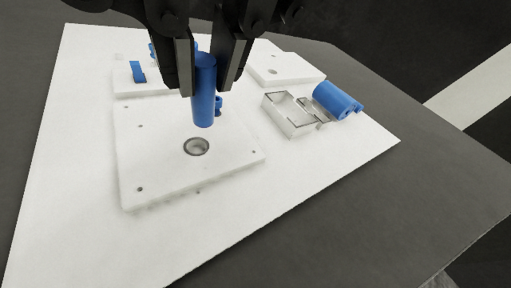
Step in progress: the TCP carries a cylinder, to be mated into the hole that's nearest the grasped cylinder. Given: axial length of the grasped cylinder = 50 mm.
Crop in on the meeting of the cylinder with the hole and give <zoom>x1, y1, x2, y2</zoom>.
<zoom>120, 40, 290, 210</zoom>
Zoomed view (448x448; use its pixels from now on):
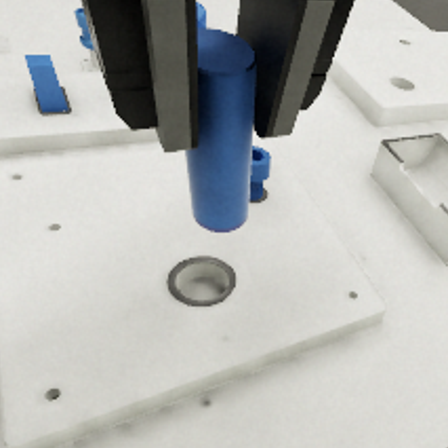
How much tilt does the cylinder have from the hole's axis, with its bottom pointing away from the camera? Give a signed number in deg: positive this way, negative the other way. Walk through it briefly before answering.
If it were straight, the cylinder would be seen about 48° from end-on
It's seen about 40° from end-on
Its top leans 48 - 40 = 8° nearer to the camera, so its bottom points further from the camera
Answer: 8
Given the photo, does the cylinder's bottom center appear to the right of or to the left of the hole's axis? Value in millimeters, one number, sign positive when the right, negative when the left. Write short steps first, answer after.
Bottom at (220, 212), hole at (202, 280)
Gap along the axis ≈ 25.5 mm
Pushed straight in, it lands at (221, 268)
Its miss has a component of 19.6 px to the right
Scale that way ≈ 3.13 px/mm
Offset = 19.6 / 3.13 = 6.3 mm
Answer: 6.3
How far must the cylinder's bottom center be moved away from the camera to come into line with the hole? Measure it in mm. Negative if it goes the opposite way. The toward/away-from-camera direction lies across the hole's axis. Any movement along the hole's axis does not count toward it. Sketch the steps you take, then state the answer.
Bottom at (220, 212), hole at (202, 280)
Gap along the axis ≈ 25.5 mm
Pushed straight in, it lands at (221, 268)
Its miss has a component of 11.0 px further from the camera
Scale that way ≈ 2.27 px/mm
Offset = 11.0 / 2.27 = 4.8 mm
Answer: -4.8
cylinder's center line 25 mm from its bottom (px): (219, 147)
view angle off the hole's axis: 39°
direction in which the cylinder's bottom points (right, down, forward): [-0.26, 0.53, 0.81]
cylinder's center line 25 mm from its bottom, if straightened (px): (219, 138)
